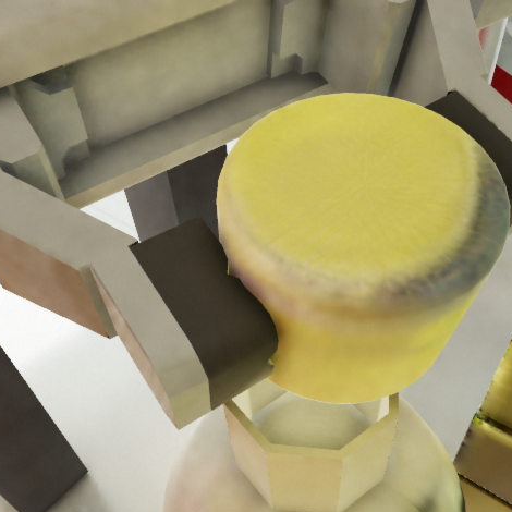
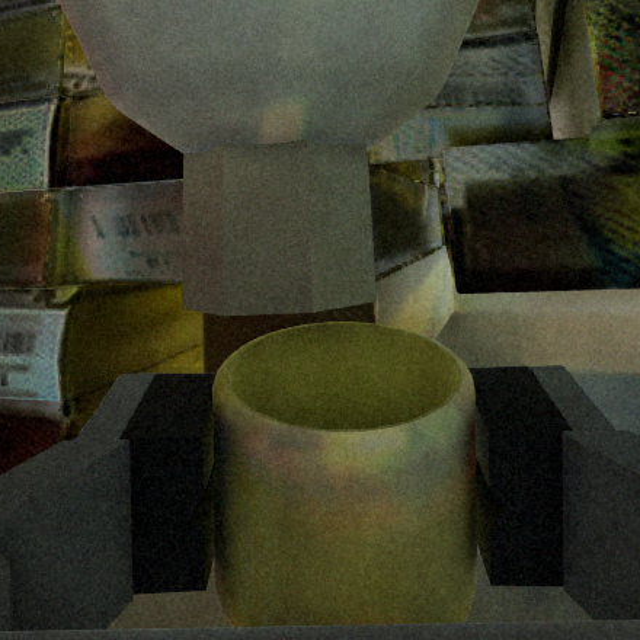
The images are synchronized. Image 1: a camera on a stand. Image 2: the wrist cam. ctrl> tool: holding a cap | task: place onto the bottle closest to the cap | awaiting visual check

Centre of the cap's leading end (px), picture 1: (335, 304)
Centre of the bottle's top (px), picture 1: (311, 379)
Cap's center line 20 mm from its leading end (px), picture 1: (357, 215)
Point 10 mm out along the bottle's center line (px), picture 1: (311, 338)
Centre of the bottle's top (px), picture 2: (284, 299)
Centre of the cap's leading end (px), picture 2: (342, 366)
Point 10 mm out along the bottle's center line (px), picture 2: (286, 375)
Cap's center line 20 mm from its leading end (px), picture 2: (344, 522)
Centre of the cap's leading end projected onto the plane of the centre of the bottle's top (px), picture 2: (339, 301)
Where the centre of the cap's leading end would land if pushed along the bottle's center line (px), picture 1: (333, 337)
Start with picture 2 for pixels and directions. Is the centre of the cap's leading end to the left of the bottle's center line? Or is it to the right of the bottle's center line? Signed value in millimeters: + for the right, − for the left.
+8
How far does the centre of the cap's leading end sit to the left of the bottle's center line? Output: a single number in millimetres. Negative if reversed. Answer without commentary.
-8
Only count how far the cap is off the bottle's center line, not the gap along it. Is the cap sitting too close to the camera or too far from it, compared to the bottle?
Too close
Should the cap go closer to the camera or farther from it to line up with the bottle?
Farther
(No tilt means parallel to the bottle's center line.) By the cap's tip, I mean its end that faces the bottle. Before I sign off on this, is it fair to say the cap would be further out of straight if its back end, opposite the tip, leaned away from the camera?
Yes
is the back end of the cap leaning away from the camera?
yes
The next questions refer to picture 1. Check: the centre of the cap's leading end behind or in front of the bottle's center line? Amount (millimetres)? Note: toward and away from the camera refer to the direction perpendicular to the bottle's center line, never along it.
Behind, 8 mm
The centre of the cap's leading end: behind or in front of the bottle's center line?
Behind
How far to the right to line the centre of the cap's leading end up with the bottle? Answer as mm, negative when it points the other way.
-3
